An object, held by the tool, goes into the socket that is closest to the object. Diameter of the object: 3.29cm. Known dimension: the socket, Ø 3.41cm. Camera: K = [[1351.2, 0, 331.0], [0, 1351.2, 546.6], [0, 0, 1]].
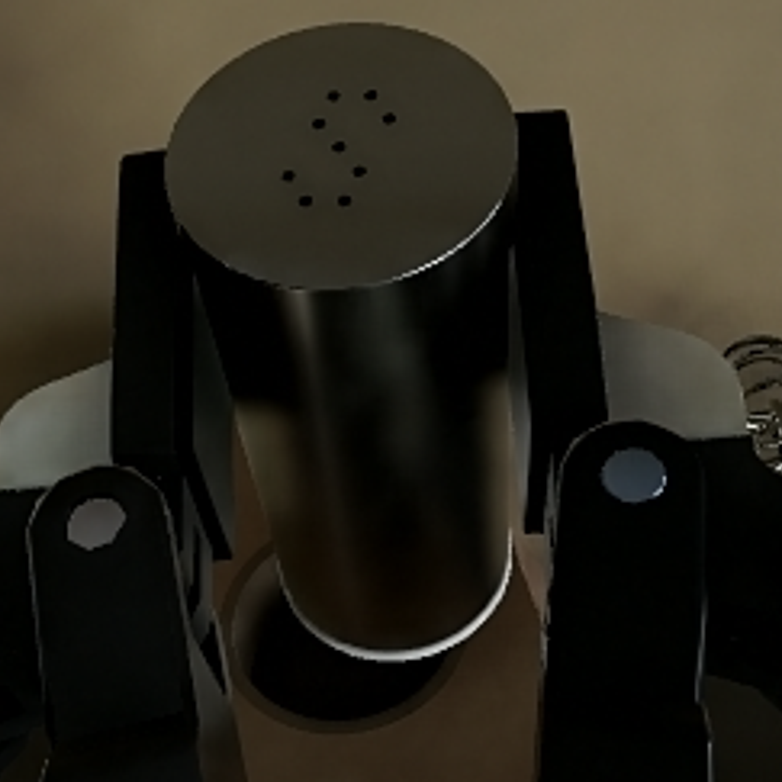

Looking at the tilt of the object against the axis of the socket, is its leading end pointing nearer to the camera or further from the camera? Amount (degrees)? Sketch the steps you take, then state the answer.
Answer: If it were straight, the object would be seen about 33° from end-on
It's seen about 27° from end-on
Its rear end leans 33 - 27 = 6° nearer to the camera, so its leading end points further from the camera
Final answer: Further, 6 deg
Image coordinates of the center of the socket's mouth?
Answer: (342, 619)
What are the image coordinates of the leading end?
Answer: (394, 555)
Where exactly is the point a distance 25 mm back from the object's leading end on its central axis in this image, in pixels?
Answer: (381, 464)
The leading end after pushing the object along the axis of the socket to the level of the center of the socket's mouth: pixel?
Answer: (403, 612)
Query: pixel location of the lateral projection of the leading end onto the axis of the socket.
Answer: (329, 562)
